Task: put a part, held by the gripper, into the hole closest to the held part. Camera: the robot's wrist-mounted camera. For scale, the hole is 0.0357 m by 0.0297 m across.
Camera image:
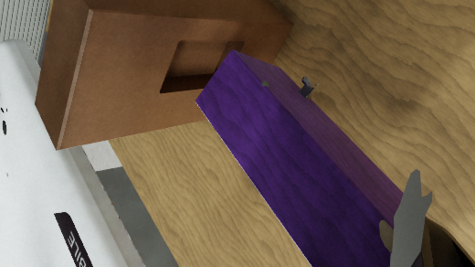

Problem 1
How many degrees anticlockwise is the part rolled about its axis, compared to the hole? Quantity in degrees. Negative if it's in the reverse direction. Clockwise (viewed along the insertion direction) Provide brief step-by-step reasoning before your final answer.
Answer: Across its leading end, its midline runs from (223, 106) to (258, 58)
Matched to the hole, that would run from (230, 106) to (251, 57)
So it's rolled about 16° clockwise
Final answer: -16
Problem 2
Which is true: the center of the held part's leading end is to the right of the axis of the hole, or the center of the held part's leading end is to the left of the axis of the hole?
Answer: right
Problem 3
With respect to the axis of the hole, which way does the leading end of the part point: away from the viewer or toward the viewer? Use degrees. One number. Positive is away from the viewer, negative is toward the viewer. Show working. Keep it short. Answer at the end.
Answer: If it were straight, the part would be seen about 57° from end-on
It's seen about 51° from end-on
Its tail end leans 57 - 51 = 6° toward the viewer, so its leading end points away from the viewer
Final answer: 6
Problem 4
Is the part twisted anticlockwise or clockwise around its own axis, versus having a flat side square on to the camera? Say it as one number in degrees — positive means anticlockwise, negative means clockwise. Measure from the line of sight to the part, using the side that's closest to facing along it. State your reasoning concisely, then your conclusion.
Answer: Across its leading end, its midline runs from (223, 106) to (258, 58)
Square to the camera, that would run from (215, 102) to (264, 63)
So it's rolled about 23° anticlockwise
Final answer: 23
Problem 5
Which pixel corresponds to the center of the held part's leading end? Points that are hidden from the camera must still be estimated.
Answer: (240, 82)
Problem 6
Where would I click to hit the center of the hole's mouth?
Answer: (204, 66)
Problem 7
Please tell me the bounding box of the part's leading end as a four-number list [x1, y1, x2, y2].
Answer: [193, 47, 280, 111]
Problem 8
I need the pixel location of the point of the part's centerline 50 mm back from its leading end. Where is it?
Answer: (306, 161)
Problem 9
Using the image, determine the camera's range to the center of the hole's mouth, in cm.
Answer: 17.4 cm
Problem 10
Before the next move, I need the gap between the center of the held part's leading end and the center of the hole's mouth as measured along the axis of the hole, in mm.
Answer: 19.9 mm
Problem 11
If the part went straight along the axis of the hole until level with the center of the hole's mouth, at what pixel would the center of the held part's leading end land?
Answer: (217, 55)
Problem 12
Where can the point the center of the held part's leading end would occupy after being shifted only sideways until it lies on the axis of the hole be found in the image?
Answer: (226, 93)
